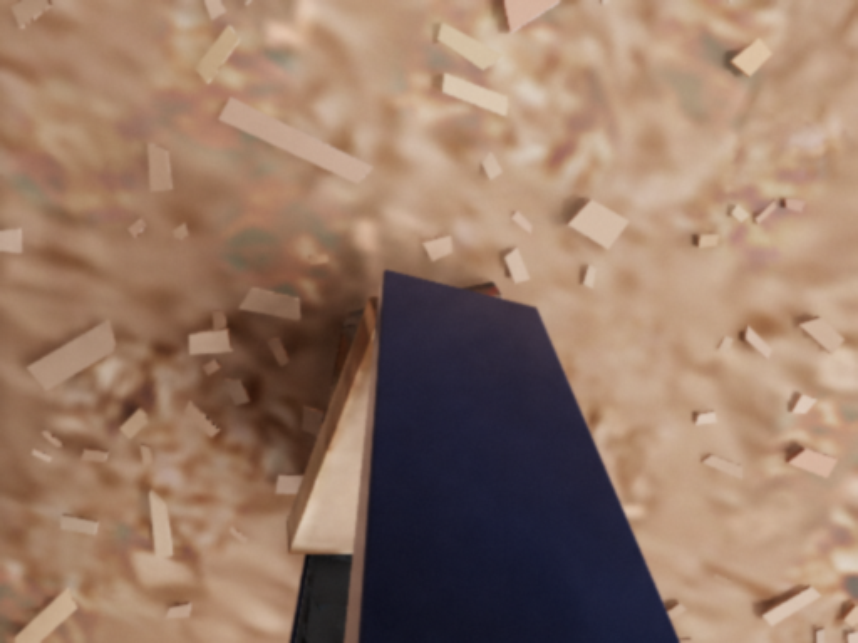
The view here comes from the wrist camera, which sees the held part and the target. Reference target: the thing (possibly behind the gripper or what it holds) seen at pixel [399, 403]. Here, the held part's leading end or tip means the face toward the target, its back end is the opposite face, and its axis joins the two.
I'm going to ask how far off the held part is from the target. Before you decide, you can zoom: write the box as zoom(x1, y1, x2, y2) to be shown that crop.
zoom(160, 153, 650, 643)
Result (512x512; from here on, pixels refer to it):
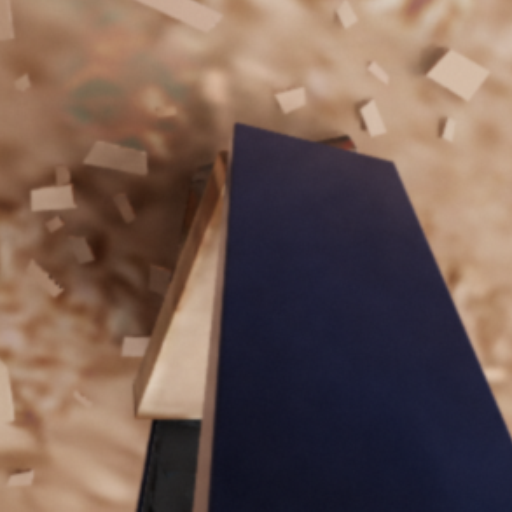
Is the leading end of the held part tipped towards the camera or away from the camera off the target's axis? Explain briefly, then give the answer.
If it were straight, the held part would be seen about 23° from end-on
It's seen about 42° from end-on
Its back end leans 42 - 23 = 19° away from the camera, so its leading end points towards the camera
=> Towards
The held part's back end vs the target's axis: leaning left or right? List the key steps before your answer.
Leading end at [248, 284]
10 mm back along its center line: [258, 322]
If it were straight, that would be at [247, 307]
The difference has a component of 11.6 px right
At about 5.79 px/mm, that's 11.6 / 5.79 = 2.0 mm
Its back end leans asin(2.0 / 10) = 12° that way, so its leading end points left
=> Right
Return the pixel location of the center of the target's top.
[250, 261]
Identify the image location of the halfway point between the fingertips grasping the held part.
[260, 306]
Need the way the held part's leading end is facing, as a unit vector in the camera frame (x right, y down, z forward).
[-0.22, -0.52, 0.82]
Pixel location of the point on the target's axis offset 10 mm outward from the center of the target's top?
[250, 280]
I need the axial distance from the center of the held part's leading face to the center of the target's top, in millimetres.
14.3 mm
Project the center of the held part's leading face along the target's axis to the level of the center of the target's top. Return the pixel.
[249, 257]
